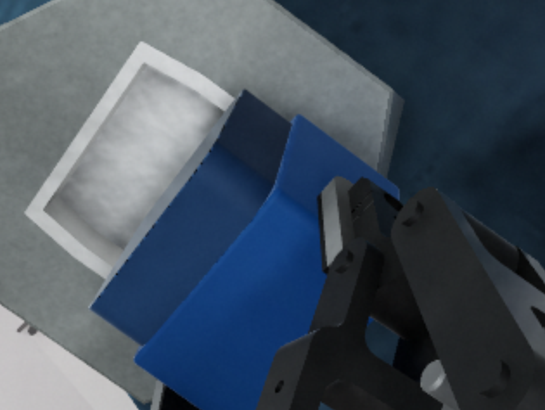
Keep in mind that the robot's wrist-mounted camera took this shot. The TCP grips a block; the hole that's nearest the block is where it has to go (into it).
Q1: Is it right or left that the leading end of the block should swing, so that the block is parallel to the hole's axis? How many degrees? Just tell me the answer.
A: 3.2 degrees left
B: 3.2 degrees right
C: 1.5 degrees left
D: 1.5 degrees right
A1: A
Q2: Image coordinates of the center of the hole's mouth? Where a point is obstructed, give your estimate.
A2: (162, 188)
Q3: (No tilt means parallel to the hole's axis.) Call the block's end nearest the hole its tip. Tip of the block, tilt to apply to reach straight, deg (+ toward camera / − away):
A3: -10.3°
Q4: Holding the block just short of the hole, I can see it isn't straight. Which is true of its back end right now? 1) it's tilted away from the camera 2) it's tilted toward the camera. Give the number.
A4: 1
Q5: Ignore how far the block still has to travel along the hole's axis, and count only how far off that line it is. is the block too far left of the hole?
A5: no
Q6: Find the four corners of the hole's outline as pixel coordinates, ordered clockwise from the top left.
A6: (148, 55), (292, 161), (175, 311), (38, 215)
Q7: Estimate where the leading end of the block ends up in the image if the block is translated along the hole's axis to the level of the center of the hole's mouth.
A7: (263, 197)
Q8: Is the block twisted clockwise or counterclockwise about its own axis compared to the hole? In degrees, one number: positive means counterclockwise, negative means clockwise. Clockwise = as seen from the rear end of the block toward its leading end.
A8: -0.5
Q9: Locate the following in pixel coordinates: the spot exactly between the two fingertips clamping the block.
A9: (272, 298)
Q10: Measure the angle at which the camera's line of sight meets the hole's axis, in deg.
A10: 16.2 degrees
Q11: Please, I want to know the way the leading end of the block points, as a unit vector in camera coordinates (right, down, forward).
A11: [0.21, -0.40, 0.89]
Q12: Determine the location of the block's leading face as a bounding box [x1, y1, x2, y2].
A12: [153, 95, 396, 316]
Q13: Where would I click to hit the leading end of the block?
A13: (262, 206)
